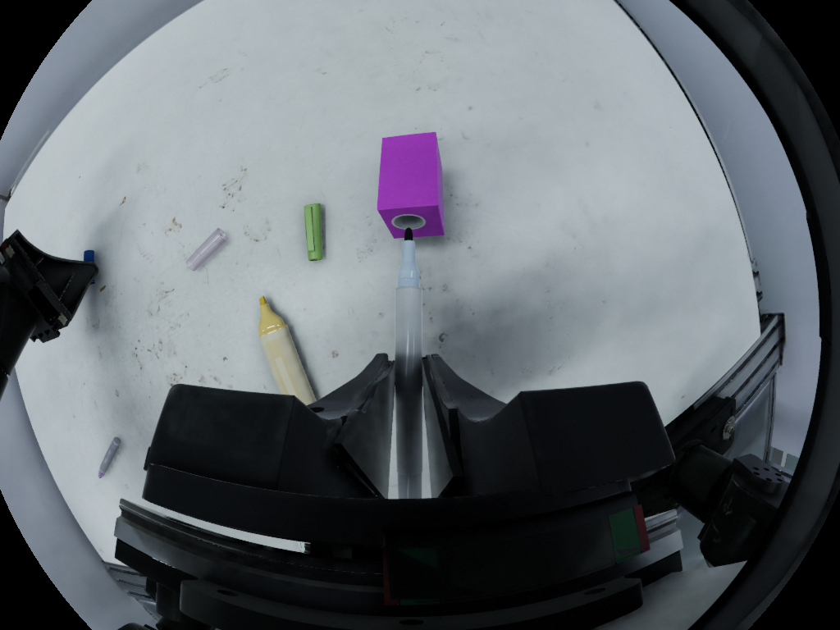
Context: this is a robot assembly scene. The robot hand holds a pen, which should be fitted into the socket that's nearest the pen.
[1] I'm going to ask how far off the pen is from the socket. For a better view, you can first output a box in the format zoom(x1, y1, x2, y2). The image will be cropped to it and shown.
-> zoom(310, 160, 490, 340)
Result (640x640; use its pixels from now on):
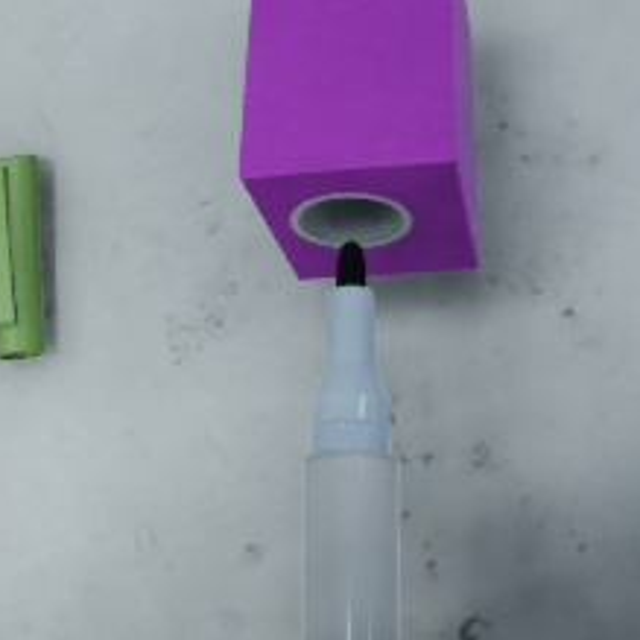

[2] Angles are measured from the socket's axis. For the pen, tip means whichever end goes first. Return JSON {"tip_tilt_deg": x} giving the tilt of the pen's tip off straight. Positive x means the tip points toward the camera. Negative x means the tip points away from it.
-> {"tip_tilt_deg": 6.0}

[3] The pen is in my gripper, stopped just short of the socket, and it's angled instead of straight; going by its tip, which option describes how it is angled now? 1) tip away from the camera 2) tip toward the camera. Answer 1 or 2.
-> 2

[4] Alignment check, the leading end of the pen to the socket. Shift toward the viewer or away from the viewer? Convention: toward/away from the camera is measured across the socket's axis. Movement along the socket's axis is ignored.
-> away

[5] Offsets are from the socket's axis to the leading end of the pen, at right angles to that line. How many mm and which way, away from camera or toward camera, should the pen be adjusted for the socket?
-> 10.7 mm away from the camera.
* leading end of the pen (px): (351, 241)
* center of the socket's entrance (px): (350, 222)
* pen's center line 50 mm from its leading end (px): (350, 598)
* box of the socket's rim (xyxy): [298, 197, 403, 244]
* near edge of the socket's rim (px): (351, 197)
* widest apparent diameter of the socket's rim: 105 px
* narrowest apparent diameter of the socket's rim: 47 px
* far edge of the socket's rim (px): (350, 244)
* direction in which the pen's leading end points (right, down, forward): [0.00, -1.00, 0.07]
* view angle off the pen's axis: 69.9°

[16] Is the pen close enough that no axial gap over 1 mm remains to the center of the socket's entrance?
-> no
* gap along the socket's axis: 8.6 mm
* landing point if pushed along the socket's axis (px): (352, 188)
